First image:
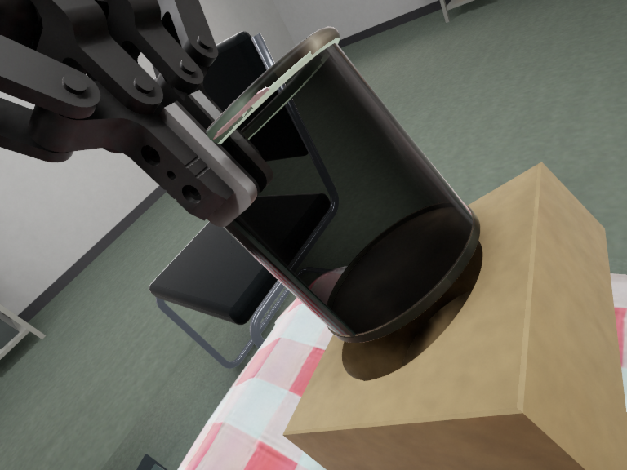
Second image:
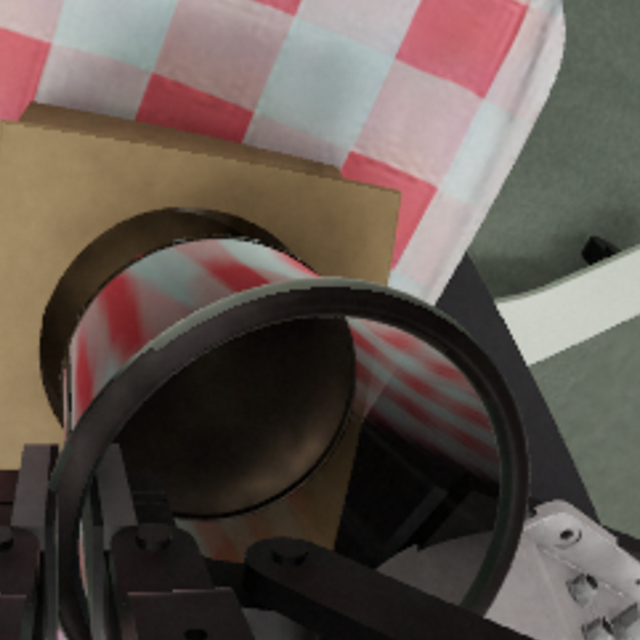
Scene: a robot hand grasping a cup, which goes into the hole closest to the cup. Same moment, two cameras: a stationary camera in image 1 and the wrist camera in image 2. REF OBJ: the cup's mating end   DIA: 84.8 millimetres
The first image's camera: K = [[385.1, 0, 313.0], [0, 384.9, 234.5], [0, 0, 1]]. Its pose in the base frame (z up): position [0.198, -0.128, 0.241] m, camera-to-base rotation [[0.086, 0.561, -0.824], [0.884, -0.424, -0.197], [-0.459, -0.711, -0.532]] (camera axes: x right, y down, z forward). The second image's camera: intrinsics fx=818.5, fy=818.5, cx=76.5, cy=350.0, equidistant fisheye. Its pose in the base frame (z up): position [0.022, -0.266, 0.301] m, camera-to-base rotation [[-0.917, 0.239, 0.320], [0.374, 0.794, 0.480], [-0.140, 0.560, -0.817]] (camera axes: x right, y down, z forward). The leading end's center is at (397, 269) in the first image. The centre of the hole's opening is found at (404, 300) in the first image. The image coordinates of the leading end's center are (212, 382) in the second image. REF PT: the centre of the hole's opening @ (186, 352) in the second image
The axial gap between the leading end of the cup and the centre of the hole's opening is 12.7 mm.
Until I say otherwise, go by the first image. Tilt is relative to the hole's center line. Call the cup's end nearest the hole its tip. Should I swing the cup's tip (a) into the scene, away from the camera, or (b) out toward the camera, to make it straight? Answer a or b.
b
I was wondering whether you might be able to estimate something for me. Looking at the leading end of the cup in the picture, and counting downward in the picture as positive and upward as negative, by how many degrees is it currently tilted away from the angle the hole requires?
+5°
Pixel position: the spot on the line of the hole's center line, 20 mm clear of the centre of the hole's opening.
(374, 272)
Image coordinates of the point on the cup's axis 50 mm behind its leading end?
(326, 191)
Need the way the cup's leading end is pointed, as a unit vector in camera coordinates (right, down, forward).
[0.67, 0.71, 0.22]
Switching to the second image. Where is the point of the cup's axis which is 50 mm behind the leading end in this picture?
(252, 448)
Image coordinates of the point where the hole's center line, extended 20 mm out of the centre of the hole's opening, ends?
(199, 364)
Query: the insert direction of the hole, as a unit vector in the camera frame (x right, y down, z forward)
[-0.04, -0.15, 0.99]
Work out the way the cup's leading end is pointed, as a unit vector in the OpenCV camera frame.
[-0.02, -0.26, 0.97]
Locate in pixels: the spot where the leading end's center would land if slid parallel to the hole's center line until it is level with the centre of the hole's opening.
(203, 374)
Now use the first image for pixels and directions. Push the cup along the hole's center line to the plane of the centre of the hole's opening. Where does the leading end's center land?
(416, 287)
